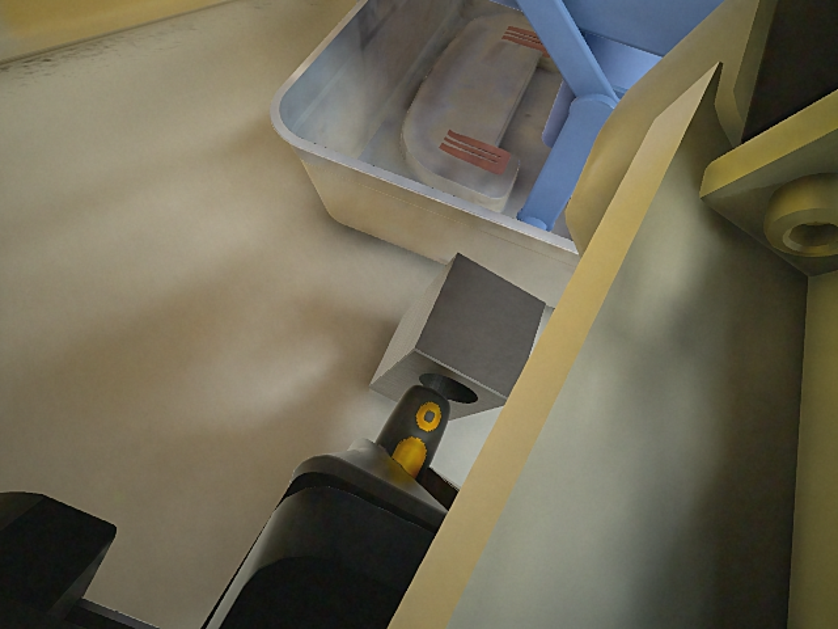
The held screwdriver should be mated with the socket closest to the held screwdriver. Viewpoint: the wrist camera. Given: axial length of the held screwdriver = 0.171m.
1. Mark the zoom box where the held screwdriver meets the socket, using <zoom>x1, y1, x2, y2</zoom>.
<zoom>370, 350, 520, 500</zoom>
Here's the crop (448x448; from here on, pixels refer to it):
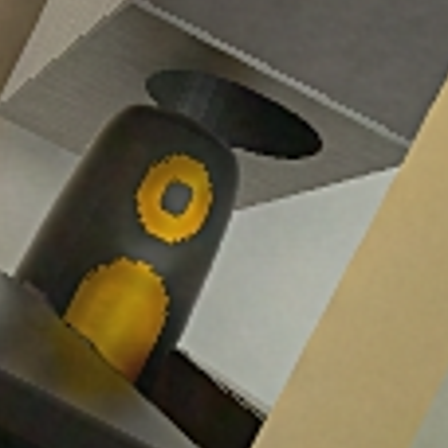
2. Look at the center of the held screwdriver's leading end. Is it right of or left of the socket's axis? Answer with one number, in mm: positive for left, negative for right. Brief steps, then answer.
Leading end at [190, 119], socket at [232, 115]
Gap along the axis ≈ 1.9 mm
Pushed straight in, it lands at [197, 102]
Its miss has a component of 37.4 px left
Scale that way ≈ 10.06 px/mm
Offset = 37.4 / 10.06 = 3.7 mm
=> 3.7
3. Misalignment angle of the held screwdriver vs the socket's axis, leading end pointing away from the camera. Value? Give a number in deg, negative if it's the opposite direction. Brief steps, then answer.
If it were straight, the held screwdriver would be seen about 73° from end-on
It's seen about 87° from end-on
Its back end leans 87 - 73 = 14° away from the camera, so its leading end points toward the camera
=> -14
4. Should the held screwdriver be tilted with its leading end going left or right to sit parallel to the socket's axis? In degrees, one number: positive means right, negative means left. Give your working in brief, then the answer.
Leading end at [190, 119]
20 mm back along its center line: [97, 304]
If it were straight, that would be at [111, 310]
The difference has a component of 16.5 px left
At about 10.6 px/mm, that's 16.5 / 10.6 = 1.6 mm
Its back end leans asin(1.6 / 20) = 5° that way, so its leading end points right
=> -5
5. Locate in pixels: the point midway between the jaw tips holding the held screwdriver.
[52, 372]
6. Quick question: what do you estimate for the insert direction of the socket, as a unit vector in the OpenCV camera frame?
[0.38, -0.82, 0.43]
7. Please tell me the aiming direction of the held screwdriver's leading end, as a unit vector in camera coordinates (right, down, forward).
[0.46, -0.87, 0.20]
